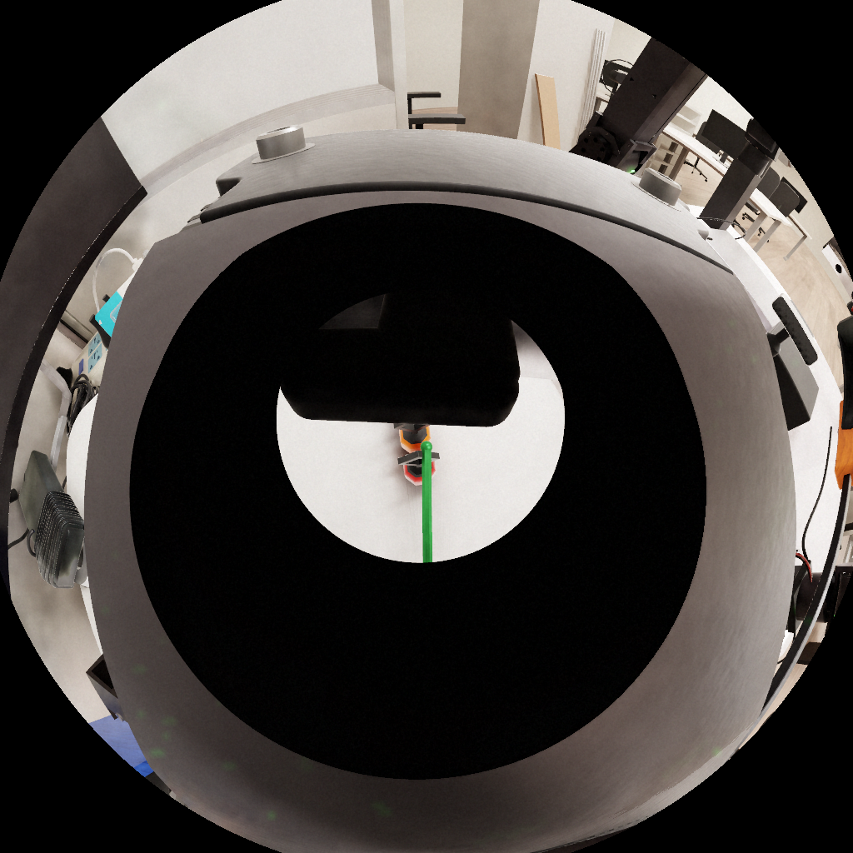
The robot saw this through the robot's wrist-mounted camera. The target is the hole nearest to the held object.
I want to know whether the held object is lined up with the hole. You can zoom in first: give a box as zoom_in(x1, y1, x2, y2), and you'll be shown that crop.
zoom_in(360, 380, 510, 530)
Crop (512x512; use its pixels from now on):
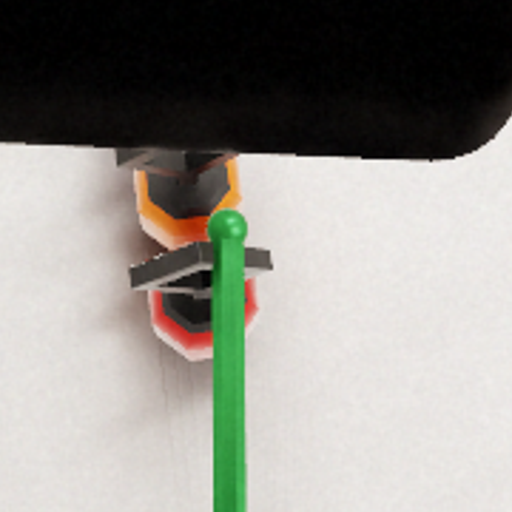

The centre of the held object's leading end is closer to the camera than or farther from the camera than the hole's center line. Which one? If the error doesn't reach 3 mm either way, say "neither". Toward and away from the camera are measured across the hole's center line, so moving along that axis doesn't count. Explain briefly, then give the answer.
Leading end at (227, 208), hole at (185, 157)
Gap along the axis ≈ 10.0 mm
Pushed straight in, it lands at (216, 136)
Its miss has a component of 17.2 px closer to the camera
Scale that way ≈ 2.56 px/mm
Offset = 17.2 / 2.56 = 6.7 mm
Final answer: Closer

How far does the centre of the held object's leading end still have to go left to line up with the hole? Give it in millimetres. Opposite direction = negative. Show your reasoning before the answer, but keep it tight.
Leading end at (227, 208), hole at (185, 157)
Gap along the axis ≈ 10.0 mm
Pushed straight in, it lands at (216, 136)
Its miss has a component of 33.9 px right
Scale that way ≈ 7.47 px/mm
Offset = 33.9 / 7.47 = 4.5 mm
Final answer: 4.5

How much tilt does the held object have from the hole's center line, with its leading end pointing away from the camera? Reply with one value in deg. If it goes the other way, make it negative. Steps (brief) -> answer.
If it were straight, the held object would be seen about 73° from end-on
It's seen about 74° from end-on
Its back end leans 74 - 73 = 1° farther from the camera, so its leading end points closer to the camera
Final answer: -1

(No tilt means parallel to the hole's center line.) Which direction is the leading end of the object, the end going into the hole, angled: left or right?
right

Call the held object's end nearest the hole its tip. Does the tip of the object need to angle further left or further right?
Further left
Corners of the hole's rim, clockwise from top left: (142, 163), (183, 142), (228, 152), (186, 171)
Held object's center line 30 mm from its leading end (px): (229, 444)
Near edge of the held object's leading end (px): (226, 203)
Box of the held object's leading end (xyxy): [208, 203, 246, 213]
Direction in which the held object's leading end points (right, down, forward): [-0.01, -0.95, 0.32]
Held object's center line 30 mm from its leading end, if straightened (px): (262, 442)
